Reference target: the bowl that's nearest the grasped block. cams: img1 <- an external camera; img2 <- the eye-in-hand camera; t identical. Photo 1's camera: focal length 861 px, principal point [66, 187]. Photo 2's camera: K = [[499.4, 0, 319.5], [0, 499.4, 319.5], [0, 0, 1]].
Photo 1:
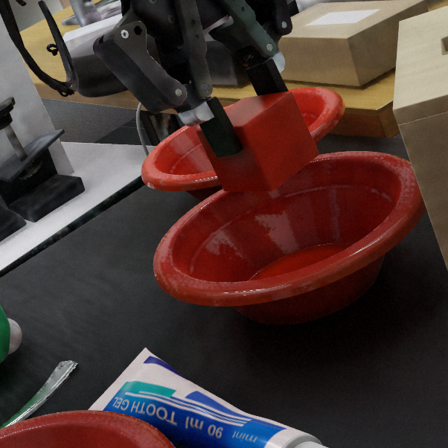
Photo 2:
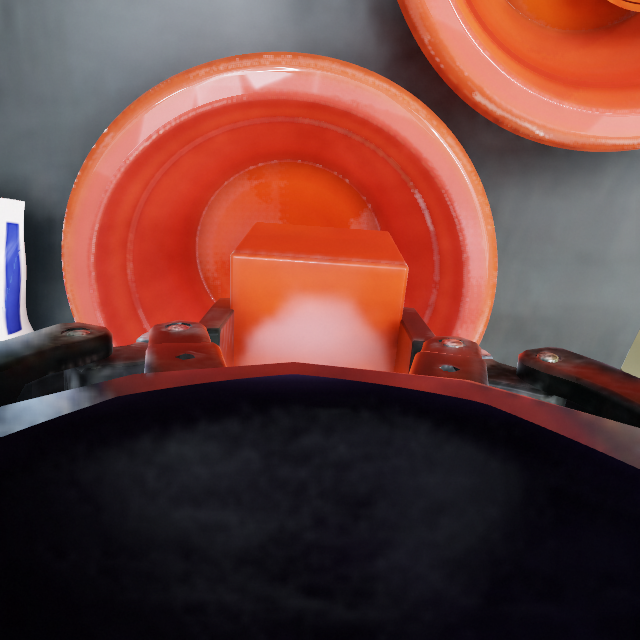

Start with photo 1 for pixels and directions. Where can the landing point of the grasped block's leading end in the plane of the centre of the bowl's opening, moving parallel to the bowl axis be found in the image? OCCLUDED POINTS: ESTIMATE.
[282, 202]
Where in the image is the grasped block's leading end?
[271, 173]
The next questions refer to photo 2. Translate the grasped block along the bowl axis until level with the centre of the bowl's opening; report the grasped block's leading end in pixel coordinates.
[318, 270]
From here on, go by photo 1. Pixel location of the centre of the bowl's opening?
[281, 216]
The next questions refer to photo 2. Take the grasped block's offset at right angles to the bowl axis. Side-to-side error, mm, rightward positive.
13.7 mm
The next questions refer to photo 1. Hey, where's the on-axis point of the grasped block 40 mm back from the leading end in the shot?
[246, 119]
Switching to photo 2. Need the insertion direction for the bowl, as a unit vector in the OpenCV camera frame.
[0.01, -0.42, 0.91]
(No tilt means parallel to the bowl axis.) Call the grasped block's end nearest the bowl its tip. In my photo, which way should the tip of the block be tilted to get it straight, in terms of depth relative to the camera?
Toward the camera
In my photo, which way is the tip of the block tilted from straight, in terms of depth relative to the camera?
Away from the camera
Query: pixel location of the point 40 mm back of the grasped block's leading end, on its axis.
[314, 334]
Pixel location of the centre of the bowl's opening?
[280, 296]
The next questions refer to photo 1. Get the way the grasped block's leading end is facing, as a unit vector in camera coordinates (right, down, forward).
[0.45, 0.86, 0.24]
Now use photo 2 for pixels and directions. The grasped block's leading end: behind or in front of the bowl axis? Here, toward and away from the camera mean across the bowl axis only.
in front
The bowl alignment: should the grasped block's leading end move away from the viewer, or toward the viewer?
away
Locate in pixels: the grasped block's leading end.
[317, 291]
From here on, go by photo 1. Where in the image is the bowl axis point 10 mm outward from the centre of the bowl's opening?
[276, 202]
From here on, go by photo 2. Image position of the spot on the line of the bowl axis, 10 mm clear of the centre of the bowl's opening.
[278, 306]
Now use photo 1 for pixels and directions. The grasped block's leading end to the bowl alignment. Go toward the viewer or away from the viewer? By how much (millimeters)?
toward, 18.8 mm
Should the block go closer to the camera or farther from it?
Closer
